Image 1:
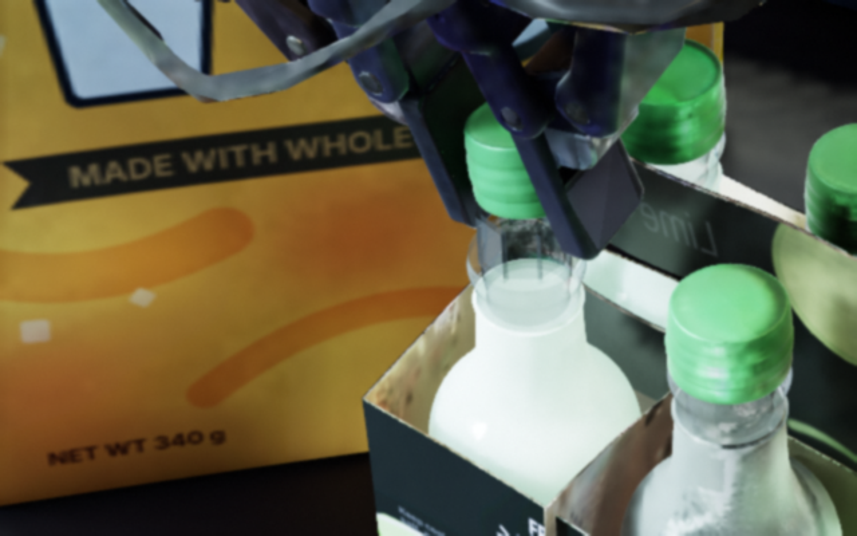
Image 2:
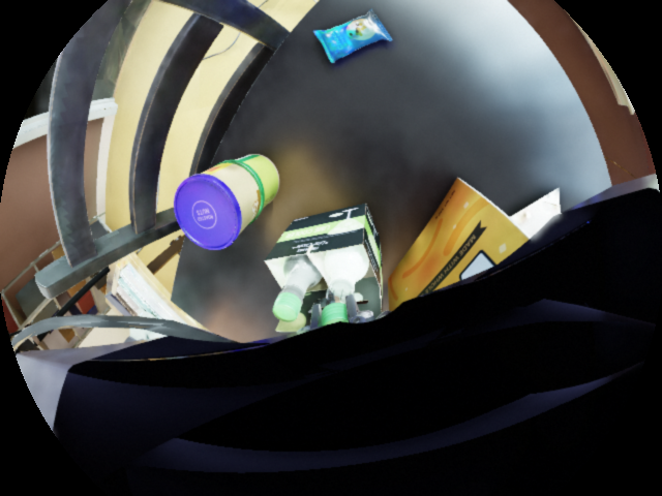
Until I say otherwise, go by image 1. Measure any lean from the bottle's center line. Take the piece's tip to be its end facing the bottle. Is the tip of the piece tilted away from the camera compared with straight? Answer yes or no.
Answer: no
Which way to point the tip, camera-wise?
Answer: Away from the camera.
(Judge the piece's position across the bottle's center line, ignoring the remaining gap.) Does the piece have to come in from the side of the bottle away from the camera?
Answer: Yes
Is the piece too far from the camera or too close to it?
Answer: Too far from the camera, by 1 mm.
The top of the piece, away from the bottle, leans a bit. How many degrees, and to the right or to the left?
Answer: 6.4° to the left
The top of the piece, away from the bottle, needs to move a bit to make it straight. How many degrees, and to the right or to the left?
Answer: 6.4° to the right
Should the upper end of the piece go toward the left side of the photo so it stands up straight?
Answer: No
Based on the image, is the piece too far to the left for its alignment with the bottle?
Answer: No
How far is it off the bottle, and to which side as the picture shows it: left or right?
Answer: 2 mm to the right
